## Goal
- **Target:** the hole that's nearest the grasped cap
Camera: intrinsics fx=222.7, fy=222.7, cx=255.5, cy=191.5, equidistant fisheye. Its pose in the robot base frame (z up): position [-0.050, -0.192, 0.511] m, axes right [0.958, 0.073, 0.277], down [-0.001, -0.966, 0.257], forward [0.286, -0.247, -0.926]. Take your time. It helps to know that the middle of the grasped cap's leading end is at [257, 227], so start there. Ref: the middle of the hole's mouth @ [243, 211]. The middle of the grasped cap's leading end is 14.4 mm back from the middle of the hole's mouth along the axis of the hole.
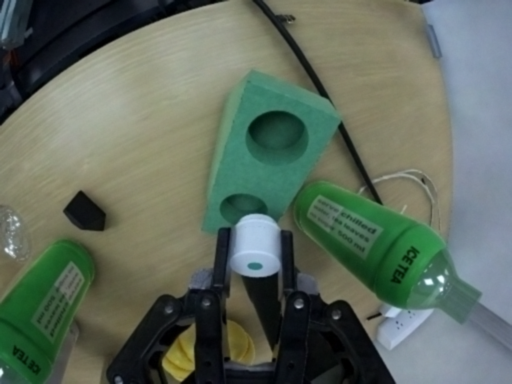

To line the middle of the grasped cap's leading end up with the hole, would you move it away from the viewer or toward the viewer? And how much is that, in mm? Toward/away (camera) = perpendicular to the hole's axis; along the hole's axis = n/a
away, 2.1 mm

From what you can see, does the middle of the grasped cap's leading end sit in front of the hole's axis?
yes

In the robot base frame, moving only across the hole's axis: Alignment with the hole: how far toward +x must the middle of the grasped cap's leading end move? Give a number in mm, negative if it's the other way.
-9.3

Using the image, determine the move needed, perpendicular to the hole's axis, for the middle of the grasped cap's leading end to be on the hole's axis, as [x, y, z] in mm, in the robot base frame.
[-9.3, -1.7, -3.8]

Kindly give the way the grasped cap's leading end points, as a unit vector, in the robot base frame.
[0.26, 0.46, -0.85]

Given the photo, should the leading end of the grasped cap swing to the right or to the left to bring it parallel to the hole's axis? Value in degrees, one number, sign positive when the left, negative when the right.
0

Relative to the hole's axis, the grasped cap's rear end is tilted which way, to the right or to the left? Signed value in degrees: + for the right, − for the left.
0

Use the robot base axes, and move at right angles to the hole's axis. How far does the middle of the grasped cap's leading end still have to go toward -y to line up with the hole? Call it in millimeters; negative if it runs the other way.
1.7

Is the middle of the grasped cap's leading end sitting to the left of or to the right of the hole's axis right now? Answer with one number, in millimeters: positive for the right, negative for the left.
9.9

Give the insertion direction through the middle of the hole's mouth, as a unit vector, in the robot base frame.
[0.26, 0.46, -0.85]

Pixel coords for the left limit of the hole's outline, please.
[219, 209]

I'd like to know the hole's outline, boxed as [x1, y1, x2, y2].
[219, 193, 268, 226]

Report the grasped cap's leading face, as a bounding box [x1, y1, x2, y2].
[237, 213, 277, 238]

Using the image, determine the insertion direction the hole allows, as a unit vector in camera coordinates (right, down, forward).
[0.05, -0.67, 0.74]

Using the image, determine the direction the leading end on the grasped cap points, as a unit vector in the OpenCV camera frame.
[0.05, -0.66, 0.75]

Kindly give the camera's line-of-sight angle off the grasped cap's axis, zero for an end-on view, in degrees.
51 degrees

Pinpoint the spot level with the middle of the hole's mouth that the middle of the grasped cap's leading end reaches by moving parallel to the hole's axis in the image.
[258, 210]
